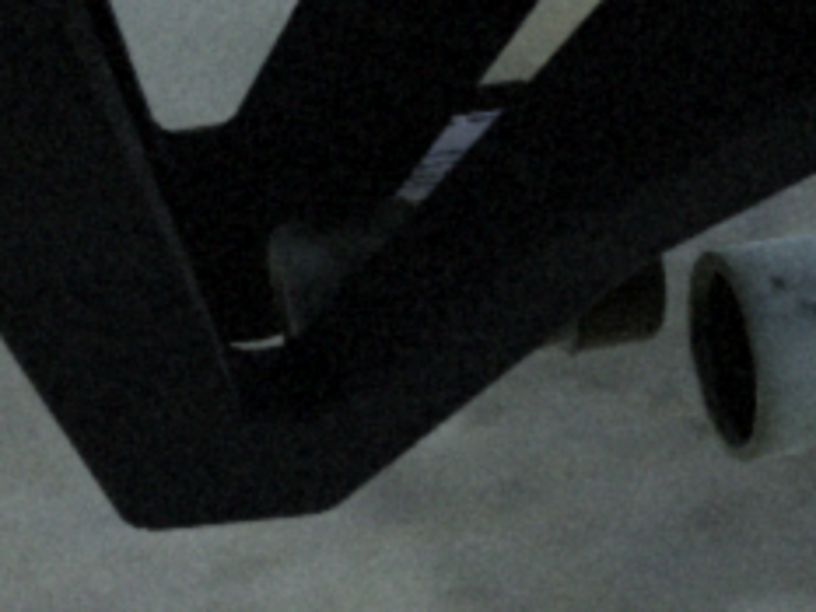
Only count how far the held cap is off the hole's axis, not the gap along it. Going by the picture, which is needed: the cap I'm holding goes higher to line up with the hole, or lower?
lower
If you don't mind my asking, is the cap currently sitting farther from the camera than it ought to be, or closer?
farther
